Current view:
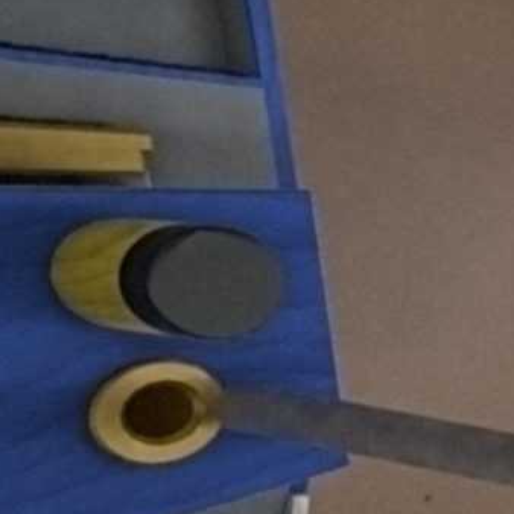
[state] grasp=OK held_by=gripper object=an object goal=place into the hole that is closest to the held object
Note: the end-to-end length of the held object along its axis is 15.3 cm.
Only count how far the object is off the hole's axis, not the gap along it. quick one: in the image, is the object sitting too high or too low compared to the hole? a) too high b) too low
a

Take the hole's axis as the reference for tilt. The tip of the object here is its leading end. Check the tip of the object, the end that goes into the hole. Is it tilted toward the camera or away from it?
Toward the camera

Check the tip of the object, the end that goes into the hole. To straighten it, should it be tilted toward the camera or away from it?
Away from it

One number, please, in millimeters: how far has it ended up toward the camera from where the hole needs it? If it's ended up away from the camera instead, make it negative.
-7.2 mm
